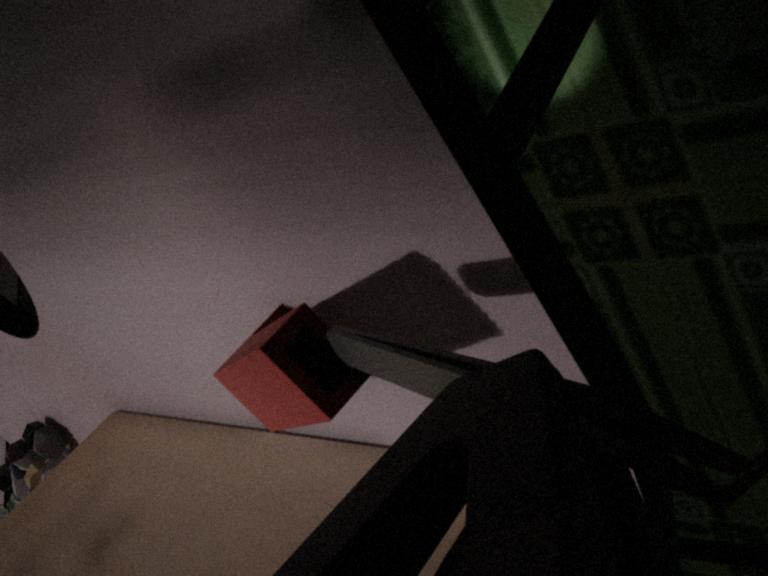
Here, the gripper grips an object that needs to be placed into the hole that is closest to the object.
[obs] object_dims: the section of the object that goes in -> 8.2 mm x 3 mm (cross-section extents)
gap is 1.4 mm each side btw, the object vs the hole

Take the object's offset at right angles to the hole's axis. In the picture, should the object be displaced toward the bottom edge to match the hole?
Yes
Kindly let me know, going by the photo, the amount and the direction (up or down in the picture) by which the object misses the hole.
Up, 2 mm
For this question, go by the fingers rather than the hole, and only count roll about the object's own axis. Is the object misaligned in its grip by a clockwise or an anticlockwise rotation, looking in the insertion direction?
Clockwise
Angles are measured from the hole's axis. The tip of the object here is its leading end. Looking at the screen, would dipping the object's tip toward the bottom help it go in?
Yes
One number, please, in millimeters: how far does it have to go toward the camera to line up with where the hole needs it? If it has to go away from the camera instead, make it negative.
+4 mm
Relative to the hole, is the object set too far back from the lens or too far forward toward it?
Too far back from the lens, 4 mm.
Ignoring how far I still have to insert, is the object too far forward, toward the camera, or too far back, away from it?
It's too far back.
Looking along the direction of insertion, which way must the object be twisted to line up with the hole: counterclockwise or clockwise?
counterclockwise
